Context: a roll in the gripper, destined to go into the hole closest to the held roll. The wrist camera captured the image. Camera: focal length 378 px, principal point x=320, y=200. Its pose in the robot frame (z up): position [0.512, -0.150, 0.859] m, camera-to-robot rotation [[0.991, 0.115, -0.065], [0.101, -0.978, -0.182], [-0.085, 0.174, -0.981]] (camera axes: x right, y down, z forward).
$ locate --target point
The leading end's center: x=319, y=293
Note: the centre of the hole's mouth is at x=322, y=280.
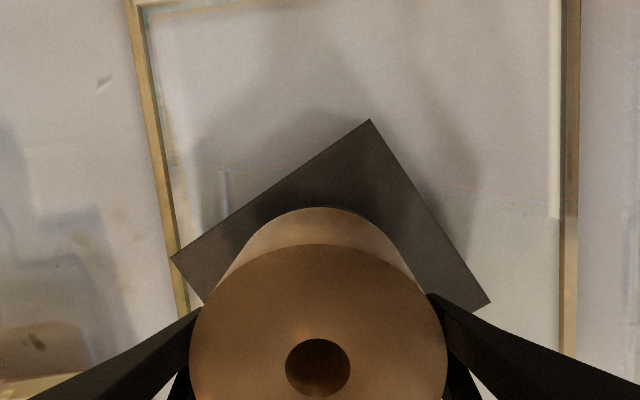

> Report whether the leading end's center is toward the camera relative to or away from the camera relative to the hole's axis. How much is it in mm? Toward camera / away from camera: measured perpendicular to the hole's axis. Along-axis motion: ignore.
Toward, 3.8 mm

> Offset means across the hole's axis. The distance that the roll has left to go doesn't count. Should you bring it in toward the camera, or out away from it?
Out away from it

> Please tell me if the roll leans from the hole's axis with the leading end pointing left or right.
Left

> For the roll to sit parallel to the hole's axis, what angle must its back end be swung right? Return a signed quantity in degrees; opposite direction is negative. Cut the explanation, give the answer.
-4

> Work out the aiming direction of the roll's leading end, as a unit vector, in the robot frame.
[-0.07, -0.01, -1.00]

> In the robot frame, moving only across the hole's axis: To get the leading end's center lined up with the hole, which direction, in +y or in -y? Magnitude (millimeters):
-y, 3.8 mm

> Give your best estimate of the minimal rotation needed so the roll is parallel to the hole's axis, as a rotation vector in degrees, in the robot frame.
[0, -4, 0]

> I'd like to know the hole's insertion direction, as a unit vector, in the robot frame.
[0.00, 0.00, -1.00]

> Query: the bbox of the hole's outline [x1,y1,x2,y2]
[246, 204, 400, 350]

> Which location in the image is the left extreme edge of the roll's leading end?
x=232, y=276

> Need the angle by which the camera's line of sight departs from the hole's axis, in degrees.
22 degrees

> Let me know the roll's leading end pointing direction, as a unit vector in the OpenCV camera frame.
[0.01, -0.17, 0.98]

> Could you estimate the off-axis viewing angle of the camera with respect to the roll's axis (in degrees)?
24 degrees

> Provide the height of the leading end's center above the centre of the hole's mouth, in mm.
22.6 mm

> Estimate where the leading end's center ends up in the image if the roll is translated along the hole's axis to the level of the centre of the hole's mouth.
x=324, y=272
